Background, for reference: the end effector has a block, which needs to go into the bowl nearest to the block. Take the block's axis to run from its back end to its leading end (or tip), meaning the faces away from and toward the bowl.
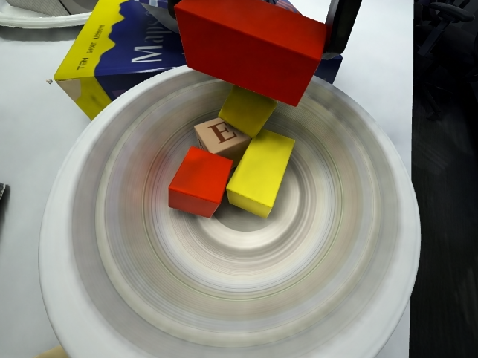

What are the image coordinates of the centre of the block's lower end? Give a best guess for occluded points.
(251, 70)

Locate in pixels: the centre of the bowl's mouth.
(249, 146)

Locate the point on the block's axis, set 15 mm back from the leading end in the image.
(254, 44)

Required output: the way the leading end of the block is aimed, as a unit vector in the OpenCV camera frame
[-0.17, 0.47, 0.87]

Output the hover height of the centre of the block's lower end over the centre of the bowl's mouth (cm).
1.5

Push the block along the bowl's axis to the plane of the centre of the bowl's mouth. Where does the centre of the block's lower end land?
(250, 92)

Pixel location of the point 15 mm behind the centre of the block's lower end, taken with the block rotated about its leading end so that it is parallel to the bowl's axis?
(252, 42)

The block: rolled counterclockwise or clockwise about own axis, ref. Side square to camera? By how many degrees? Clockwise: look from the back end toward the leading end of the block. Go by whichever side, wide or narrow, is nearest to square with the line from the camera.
14° clockwise

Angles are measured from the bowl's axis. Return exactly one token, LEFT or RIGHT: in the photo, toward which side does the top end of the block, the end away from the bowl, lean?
RIGHT

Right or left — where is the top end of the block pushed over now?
It is pushed over to the right.

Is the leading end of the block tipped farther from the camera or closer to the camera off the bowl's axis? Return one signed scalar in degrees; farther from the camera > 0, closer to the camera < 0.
6

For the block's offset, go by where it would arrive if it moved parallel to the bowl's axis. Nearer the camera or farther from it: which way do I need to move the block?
Nearer the camera.

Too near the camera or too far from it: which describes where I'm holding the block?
Too far from it.
